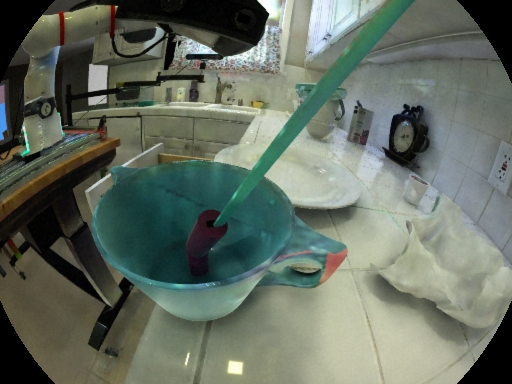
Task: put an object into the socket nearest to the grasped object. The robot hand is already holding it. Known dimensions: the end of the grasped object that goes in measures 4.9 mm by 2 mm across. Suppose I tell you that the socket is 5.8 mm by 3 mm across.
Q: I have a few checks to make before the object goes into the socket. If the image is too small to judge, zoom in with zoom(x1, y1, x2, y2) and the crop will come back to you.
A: zoom(180, 160, 280, 260)
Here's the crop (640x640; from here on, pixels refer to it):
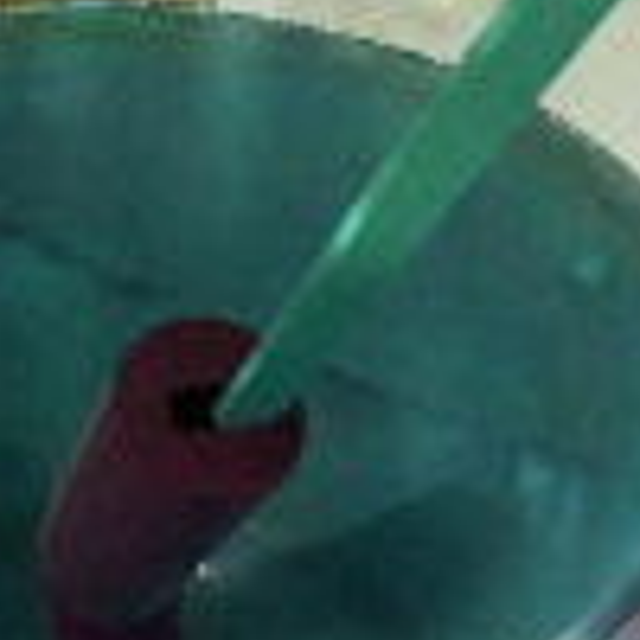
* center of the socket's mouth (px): (212,407)
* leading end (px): (245,416)
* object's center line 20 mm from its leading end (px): (358,276)
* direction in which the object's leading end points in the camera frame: [-0.46, 0.51, 0.73]
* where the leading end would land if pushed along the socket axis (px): (235,429)
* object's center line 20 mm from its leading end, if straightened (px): (358,272)
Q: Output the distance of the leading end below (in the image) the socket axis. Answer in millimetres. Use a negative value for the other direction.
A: 1.2
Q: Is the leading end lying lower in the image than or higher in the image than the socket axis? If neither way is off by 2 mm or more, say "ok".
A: ok
